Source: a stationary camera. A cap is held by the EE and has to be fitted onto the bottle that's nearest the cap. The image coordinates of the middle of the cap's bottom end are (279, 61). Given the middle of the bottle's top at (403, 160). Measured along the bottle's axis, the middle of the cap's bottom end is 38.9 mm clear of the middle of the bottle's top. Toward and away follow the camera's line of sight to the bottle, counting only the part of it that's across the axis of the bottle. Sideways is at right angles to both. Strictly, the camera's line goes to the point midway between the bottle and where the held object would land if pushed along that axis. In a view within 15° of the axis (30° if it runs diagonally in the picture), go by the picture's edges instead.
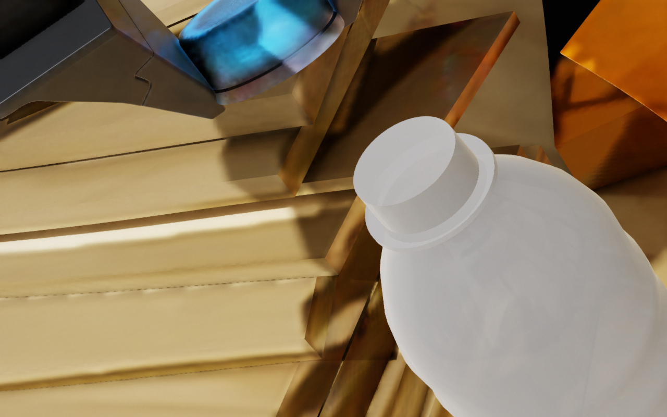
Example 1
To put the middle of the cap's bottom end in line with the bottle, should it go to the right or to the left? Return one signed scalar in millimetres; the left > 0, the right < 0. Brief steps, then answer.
Lower end at (279, 61), bottle at (403, 160)
Gap along the axis ≈ 38.9 mm
Pushed straight on, it lands at (368, 174)
Its miss has a component of 36.8 px to the left
Scale that way ≈ 4.4 px/mm
Offset = 36.8 / 4.4 = 8.4 mm
So: -8.4
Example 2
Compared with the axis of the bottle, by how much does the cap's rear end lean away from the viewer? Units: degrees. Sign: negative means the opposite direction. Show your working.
If it were straight, the cap would be seen about 57° from end-on
It's seen about 76° from end-on
Its rear end leans 76 - 57 = 19° away from the viewer, so its lower end points toward the viewer
So: 19
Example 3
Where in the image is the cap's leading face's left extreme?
(216, 102)
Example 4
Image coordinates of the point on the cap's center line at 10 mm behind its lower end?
(254, 21)
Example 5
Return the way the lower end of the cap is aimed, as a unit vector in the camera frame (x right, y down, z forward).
[0.51, 0.79, 0.34]
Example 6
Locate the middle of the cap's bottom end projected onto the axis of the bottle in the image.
(316, 44)
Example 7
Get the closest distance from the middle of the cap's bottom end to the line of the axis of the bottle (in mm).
9.1 mm
